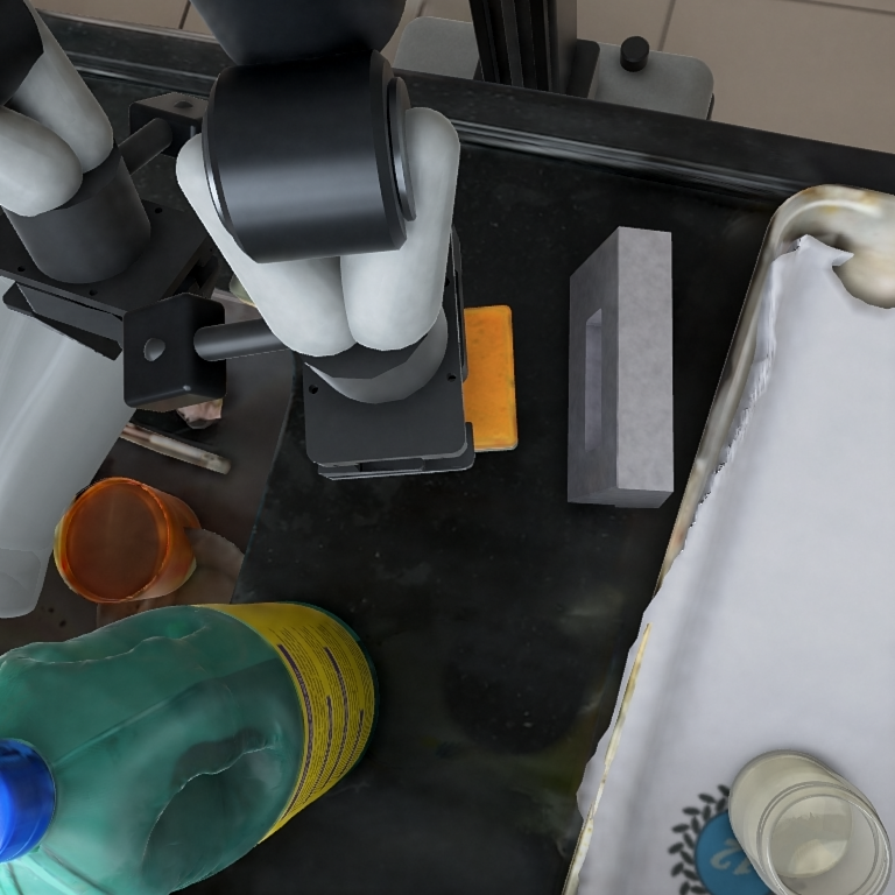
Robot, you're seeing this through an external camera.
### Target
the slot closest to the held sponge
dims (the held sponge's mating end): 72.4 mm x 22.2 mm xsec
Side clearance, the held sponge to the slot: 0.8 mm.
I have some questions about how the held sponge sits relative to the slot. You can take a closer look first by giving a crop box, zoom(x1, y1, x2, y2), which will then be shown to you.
zoom(410, 230, 680, 500)
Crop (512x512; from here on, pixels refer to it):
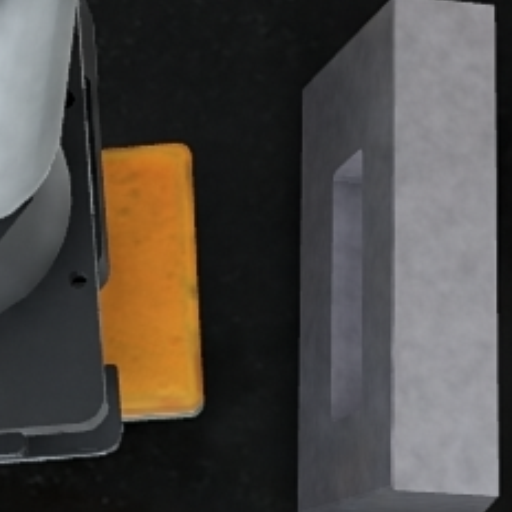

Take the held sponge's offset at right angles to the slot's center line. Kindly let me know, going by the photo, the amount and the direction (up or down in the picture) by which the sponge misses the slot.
Down, 1.5 mm

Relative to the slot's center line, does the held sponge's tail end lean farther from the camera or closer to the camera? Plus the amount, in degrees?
farther, 14°

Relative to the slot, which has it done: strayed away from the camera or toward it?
toward

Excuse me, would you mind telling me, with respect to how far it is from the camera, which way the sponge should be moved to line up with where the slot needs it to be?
Farther from the camera
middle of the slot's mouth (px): [346, 286]
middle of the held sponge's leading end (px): [198, 279]
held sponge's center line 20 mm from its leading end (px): [124, 284]
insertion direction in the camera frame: [0.98, 0.06, 0.19]
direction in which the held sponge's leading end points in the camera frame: [1.00, -0.05, -0.07]
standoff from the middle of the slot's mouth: 44.3 mm
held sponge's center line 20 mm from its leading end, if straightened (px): [126, 274]
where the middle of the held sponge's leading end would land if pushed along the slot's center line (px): [352, 292]
